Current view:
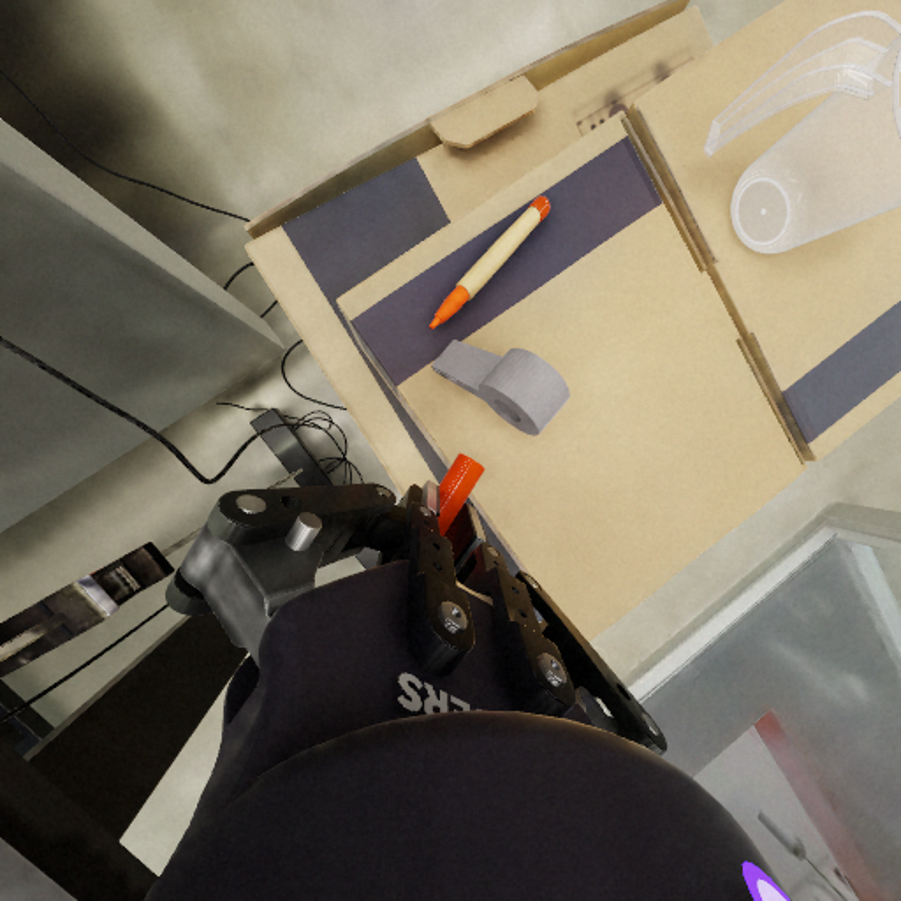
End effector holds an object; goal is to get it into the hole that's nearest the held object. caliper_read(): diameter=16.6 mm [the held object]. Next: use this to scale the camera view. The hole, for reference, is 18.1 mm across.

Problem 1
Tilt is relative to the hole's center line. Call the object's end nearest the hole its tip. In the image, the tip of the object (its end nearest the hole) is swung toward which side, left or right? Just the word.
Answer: left

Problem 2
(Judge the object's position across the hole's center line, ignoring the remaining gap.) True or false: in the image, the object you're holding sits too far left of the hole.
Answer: False

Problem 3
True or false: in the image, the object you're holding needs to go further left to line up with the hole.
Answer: True

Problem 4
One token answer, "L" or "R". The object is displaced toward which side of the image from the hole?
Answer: R
